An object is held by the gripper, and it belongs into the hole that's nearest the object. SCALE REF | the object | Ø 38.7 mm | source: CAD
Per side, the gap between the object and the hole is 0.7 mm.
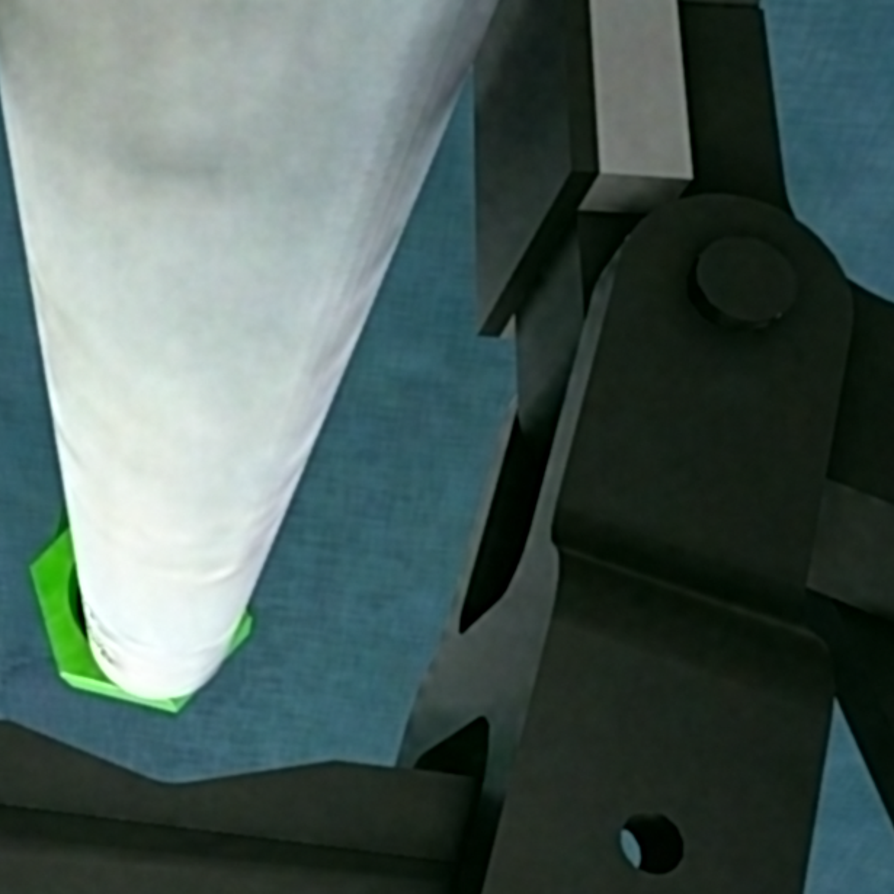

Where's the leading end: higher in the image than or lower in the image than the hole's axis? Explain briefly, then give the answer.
Leading end at (158,627), hole at (138,590)
Gap along the axis ≈ 3.8 mm
Pushed straight in, it lands at (159,629)
Its miss has a component of 39.0 px down in the image
Scale that way ≈ 3.6 px/mm
Offset = 39.0 / 3.6 = 10.8 mm
Answer: Lower

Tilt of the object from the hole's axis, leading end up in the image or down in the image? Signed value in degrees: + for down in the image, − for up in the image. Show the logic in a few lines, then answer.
Leading end at (158,627)
50 mm back along its center line: (163,589)
If it were straight, that would be at (149,599)
The difference has a component of 10.0 px up in the image
At about 4.19 px/mm, that's 10.0 / 4.19 = 2.4 mm
Its tail end leans asin(2.4 / 50) = 3° that way, so its leading end points down in the image
Answer: 3

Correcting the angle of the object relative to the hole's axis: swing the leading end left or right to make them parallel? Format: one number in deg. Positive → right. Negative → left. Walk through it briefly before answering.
Leading end at (158,627)
50 mm back along its center line: (163,589)
If it were straight, that would be at (149,599)
The difference has a component of 13.5 px right
At about 4.18 px/mm, that's 13.5 / 4.18 = 3.2 mm
Its tail end leans asin(3.2 / 50) = 4° that way, so its leading end points left
Answer: 4

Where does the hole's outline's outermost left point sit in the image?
(67,592)

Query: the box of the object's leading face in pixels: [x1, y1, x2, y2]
[88, 558, 229, 699]

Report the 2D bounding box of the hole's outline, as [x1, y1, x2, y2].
[67, 520, 210, 663]
